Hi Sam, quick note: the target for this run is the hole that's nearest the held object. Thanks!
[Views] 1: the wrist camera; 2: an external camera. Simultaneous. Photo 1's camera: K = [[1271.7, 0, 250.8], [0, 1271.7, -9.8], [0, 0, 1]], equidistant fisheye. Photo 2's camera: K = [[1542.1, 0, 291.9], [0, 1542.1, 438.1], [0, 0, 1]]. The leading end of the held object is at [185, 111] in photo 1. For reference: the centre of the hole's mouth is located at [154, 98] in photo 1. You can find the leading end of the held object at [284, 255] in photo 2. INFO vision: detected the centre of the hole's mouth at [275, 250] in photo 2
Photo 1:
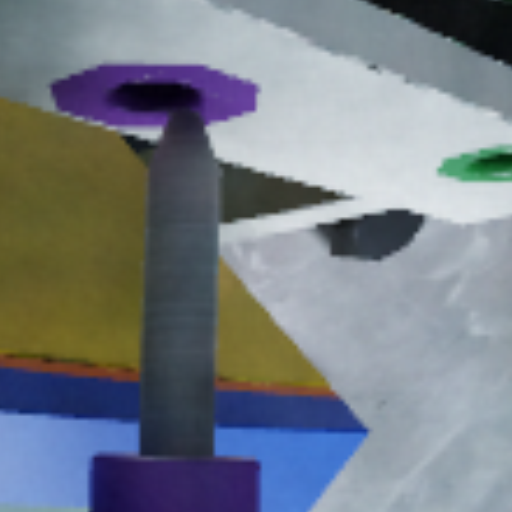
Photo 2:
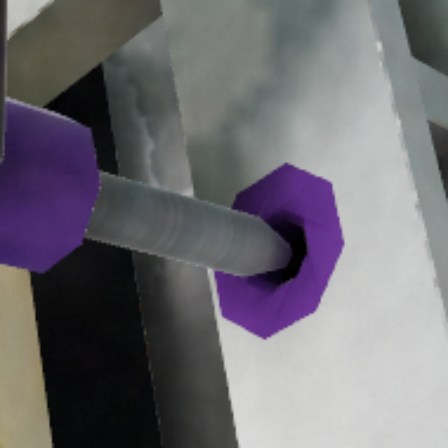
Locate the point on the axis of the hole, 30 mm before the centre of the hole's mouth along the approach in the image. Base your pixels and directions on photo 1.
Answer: [152, 464]

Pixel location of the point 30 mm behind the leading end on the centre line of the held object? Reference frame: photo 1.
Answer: [175, 478]

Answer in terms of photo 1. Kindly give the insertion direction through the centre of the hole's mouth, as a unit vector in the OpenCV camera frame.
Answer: [-0.01, -0.92, 0.39]

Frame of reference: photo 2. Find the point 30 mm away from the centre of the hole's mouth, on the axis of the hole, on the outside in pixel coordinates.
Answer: [43, 164]

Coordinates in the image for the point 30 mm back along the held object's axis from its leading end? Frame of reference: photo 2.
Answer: [36, 189]

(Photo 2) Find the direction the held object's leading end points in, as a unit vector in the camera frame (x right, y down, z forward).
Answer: [0.70, 0.11, 0.70]

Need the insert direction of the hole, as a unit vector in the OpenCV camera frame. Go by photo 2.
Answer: [0.66, 0.16, 0.73]

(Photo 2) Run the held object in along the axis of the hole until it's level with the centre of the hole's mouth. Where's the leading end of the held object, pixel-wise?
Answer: [291, 258]

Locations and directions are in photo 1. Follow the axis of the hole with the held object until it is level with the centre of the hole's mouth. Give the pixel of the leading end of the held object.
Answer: [185, 98]

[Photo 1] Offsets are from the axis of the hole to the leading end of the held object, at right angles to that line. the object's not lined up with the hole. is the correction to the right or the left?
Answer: to the left

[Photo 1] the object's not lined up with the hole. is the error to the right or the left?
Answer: to the right

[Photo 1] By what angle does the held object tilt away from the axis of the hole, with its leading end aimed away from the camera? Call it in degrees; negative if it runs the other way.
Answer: -4

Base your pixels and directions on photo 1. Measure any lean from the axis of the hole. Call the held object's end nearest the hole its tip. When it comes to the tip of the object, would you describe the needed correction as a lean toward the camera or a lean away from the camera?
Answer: Away

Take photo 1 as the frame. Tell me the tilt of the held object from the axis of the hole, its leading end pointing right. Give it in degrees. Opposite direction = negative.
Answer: 1

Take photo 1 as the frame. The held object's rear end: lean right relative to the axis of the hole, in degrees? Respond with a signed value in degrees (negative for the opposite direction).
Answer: -1

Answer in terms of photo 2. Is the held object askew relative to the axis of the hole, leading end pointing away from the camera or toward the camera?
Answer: Toward

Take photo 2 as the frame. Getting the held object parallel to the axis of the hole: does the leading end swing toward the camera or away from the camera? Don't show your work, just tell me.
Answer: Away

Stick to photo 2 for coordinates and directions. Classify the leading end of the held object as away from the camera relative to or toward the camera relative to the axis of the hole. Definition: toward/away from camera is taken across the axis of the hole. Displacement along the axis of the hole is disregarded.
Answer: Toward

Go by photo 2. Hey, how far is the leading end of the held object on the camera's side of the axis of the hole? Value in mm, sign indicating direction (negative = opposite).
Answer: 3
